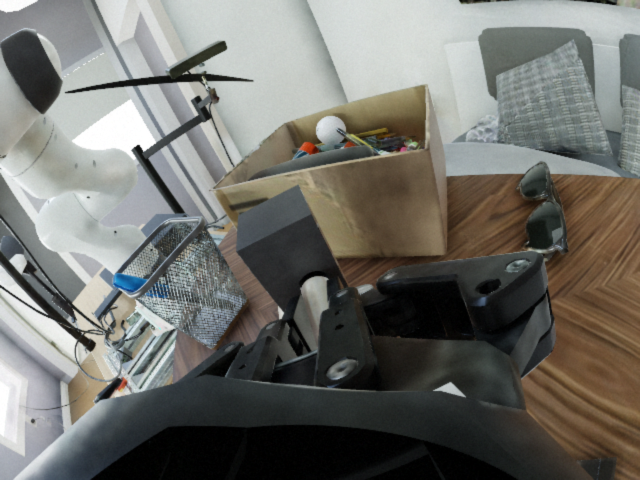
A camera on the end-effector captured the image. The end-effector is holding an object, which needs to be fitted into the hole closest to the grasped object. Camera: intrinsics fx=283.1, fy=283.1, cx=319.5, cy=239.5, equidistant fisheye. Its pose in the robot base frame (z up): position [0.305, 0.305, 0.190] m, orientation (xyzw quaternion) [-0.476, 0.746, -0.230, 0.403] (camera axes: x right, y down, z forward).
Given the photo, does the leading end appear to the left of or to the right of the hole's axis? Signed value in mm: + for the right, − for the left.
-0.1

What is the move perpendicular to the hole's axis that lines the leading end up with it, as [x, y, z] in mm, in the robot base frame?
[0.0, 0.0, -0.9]

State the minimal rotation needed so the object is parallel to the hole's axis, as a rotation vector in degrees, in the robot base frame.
[0, 5, 0]

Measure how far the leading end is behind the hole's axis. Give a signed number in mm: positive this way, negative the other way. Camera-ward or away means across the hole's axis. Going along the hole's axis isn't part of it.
-0.8

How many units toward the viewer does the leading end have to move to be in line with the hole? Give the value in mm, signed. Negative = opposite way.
-0.8

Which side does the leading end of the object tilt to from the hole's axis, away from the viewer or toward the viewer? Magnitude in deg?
Toward, 5°

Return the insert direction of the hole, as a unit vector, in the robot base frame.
[1.00, 0.00, 0.00]
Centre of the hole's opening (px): (314, 283)
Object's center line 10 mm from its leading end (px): (319, 298)
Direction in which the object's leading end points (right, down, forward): [-0.25, -0.58, 0.77]
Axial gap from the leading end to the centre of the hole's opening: 3.2 mm
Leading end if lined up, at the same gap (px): (315, 287)
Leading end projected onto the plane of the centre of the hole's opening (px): (314, 282)
